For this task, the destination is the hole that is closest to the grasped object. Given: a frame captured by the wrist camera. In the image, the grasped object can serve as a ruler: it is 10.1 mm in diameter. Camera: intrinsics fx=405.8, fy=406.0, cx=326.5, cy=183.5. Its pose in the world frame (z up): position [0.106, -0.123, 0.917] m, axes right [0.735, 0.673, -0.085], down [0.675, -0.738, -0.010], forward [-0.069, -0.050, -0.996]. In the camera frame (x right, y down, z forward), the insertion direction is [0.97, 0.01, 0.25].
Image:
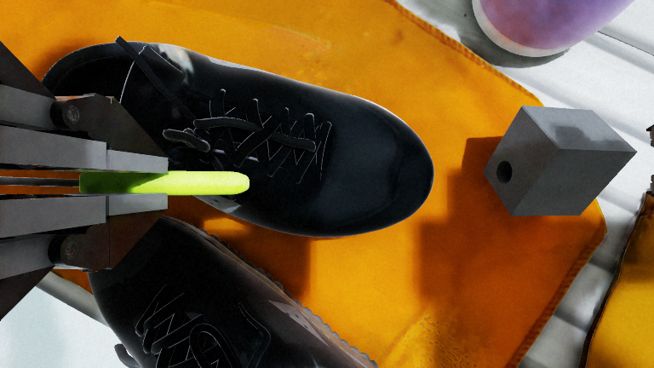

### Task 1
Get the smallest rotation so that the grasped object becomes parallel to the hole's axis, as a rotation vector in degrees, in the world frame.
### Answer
[11, -13, 0]
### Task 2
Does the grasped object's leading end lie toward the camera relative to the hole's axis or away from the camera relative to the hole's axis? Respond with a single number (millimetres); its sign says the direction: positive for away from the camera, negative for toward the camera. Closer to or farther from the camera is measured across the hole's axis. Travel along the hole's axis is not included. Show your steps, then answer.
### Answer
Leading end at [247, 183], hole at [504, 172]
Gap along the axis ≈ 136.0 mm
Pushed straight in, it lands at [508, 186]
Its miss has a component of 4.2 px toward the camera
Scale that way ≈ 1.27 px/mm
Offset = 4.2 / 1.27 = 3.3 mm
So: -3.3
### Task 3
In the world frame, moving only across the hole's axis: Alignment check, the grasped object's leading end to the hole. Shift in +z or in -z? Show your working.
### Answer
Move down in the image ≈ -7.5 mm, along [0.66, -0.75, -0.03]
Move away from the camera ≈ 3.3 mm, along [-0.27, -0.20, -0.94]
z: -7.5 × -0.03 + 3.3 × -0.94 = -2.9 mm
So: -z
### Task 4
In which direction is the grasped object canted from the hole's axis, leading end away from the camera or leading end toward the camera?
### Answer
away
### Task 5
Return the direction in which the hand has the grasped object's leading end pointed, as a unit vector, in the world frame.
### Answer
[0.59, 0.54, -0.60]
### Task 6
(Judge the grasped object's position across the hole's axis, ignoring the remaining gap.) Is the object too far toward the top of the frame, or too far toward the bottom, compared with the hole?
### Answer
Too far toward the bottom
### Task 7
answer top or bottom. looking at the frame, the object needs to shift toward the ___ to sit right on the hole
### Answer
top
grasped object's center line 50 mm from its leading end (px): [122, 182]
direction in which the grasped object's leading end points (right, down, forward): [0.85, 0.01, 0.53]
